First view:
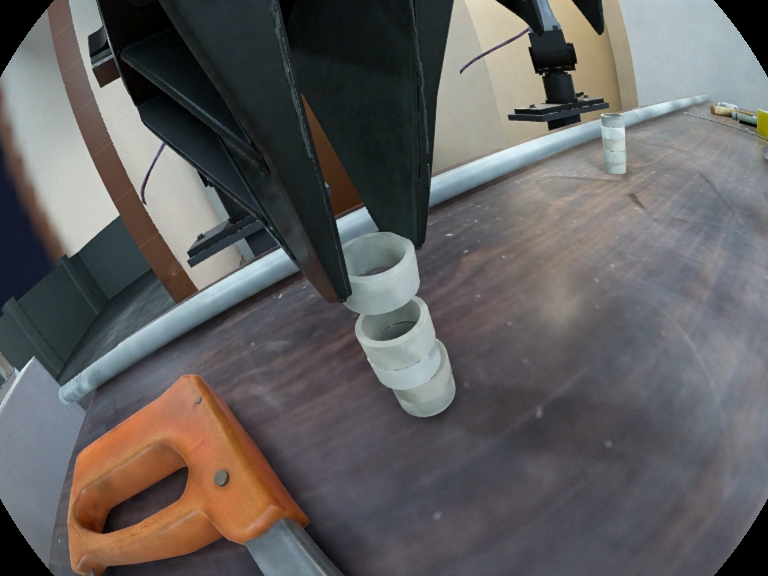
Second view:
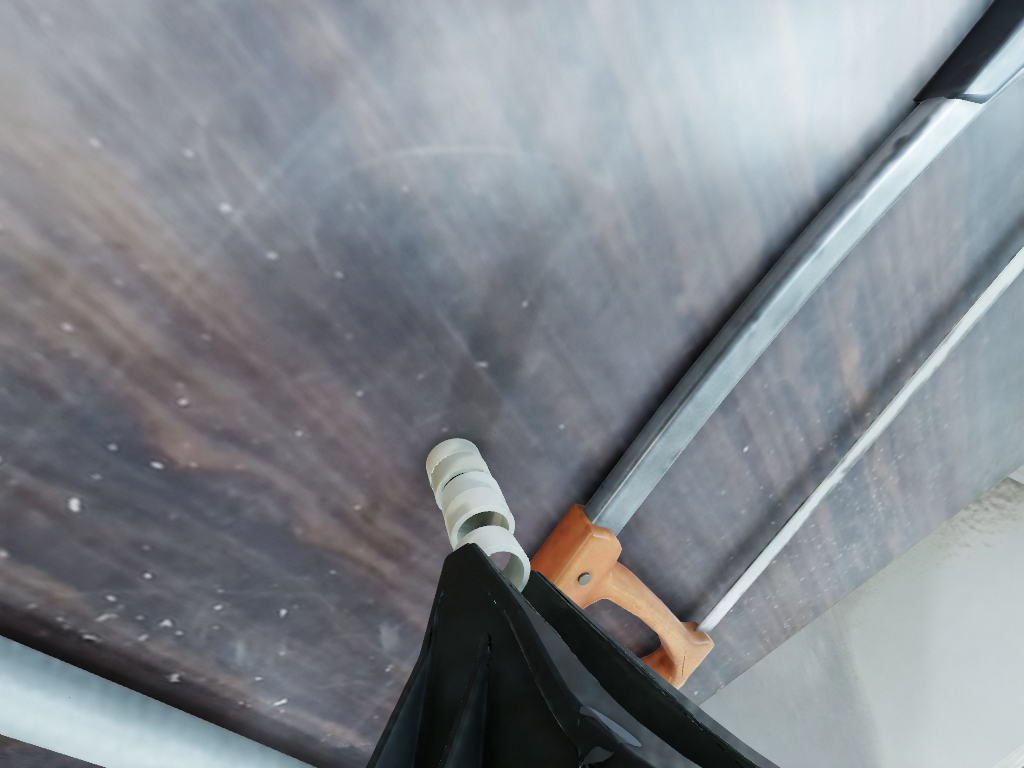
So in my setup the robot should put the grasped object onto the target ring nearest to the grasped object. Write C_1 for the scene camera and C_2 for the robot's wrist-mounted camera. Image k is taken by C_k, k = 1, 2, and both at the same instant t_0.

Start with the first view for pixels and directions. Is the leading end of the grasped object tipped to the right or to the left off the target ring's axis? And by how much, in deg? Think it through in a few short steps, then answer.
Leading end at (379, 286)
10 mm back along its center line: (371, 255)
If it were straight, that would be at (366, 254)
The difference has a component of 4.4 px to the right
At about 4.1 px/mm, that's 4.4 / 4.1 = 1.1 mm
Its back end leans asin(1.1 / 10) = 6° that way, so its leading end points to the left
=> 6° left
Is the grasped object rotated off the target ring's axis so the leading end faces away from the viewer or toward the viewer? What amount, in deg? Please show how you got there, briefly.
Leading end at (379, 286)
10 mm back along its center line: (371, 255)
If it were straight, that would be at (366, 254)
The difference has a component of 2.2 px toward the viewer
At about 1.79 px/mm, that's 2.2 / 1.79 = 1.2 mm
Its back end leans asin(1.2 / 10) = 7° that way, so its leading end points away from the viewer
=> 7° away
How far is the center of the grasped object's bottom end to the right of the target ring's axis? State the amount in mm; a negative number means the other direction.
0.6
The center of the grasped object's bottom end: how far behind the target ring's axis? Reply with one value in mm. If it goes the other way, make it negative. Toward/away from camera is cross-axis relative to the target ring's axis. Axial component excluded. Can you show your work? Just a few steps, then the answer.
The first view: leading end at (379, 286), target ring at (390, 317)
The second view: leading end at (484, 556), target ring at (483, 533)
Let g be the gap along the axis, d the offset away from the first view's camera, and s the offset to the right in the first view
s ≈ 0.6 mm
In the first view it looks 8.7 mm out along the axis: 0.78 g + 0.62 d = 8.7
In the second view it looks -2.1 mm across the axis (right is positive): -0.99 d - 0.17 s = -2.1
Solving: g = 9.5 mm, d = 2.0 mm
=> 2.0
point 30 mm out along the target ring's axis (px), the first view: (349, 220)
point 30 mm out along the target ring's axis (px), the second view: (512, 610)
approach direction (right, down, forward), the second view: [-0.30, -0.41, 0.86]
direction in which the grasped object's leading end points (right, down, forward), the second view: [-0.36, -0.27, 0.89]
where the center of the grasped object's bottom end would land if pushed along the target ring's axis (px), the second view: (476, 535)
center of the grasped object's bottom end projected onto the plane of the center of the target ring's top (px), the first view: (390, 312)
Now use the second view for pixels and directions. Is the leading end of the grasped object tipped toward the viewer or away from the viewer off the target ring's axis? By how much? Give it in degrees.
7° away
